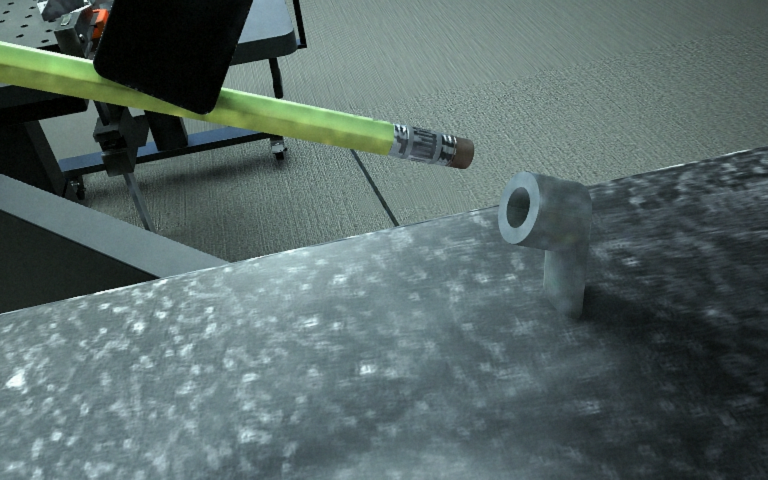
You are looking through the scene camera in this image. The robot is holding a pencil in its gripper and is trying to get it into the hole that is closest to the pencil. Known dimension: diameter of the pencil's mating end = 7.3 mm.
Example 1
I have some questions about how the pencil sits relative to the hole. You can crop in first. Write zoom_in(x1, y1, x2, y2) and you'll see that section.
zoom_in(290, 10, 570, 290)
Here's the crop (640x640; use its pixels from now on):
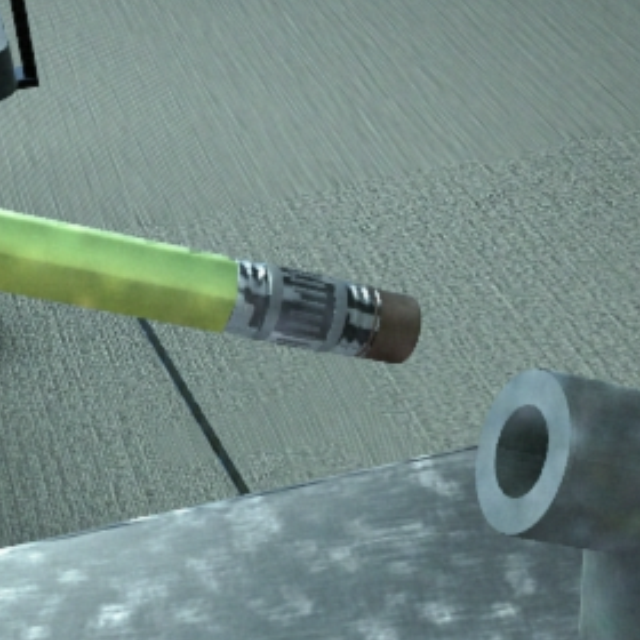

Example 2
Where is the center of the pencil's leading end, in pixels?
(407, 330)

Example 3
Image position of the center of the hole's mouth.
(520, 451)

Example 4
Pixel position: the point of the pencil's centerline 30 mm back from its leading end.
(117, 273)

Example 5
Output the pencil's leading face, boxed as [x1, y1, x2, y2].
[390, 296, 424, 365]

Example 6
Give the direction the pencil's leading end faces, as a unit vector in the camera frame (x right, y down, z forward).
[0.93, 0.13, 0.35]

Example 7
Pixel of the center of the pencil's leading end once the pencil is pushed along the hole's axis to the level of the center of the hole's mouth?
(540, 359)

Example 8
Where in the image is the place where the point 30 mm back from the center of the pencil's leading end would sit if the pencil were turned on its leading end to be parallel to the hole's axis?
(120, 268)

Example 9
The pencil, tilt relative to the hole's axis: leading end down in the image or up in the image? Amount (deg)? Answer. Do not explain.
up, 1°

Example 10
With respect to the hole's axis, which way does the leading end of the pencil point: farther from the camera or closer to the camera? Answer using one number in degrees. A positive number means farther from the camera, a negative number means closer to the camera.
-1

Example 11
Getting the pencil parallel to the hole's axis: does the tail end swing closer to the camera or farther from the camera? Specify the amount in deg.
closer, 1°
